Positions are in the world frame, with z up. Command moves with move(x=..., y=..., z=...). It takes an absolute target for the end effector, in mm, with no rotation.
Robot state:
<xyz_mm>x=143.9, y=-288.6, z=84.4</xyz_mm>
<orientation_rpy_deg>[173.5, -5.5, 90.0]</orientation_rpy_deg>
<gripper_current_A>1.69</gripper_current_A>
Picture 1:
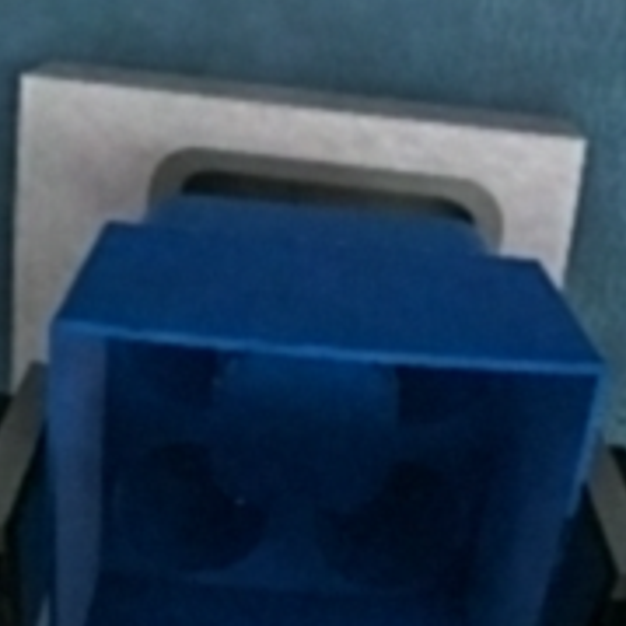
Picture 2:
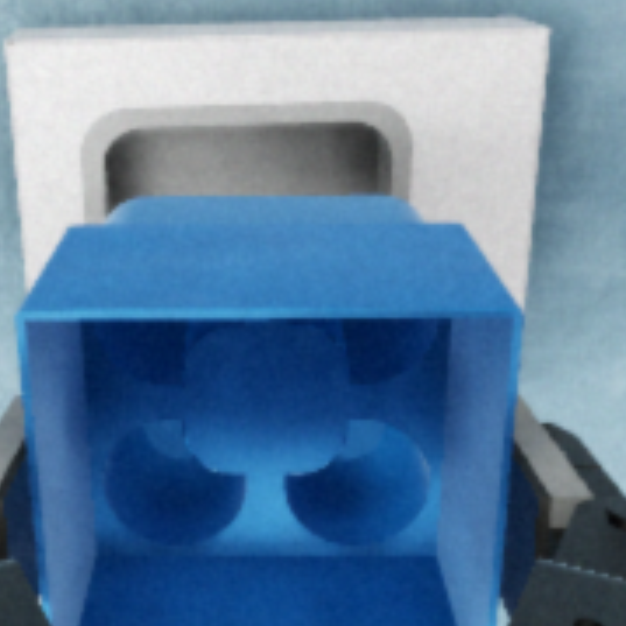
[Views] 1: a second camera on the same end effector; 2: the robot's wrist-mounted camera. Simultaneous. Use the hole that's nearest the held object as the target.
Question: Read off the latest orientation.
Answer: [173.5, -5.5, 90.0]
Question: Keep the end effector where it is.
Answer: move(x=143.9, y=-288.6, z=84.4)
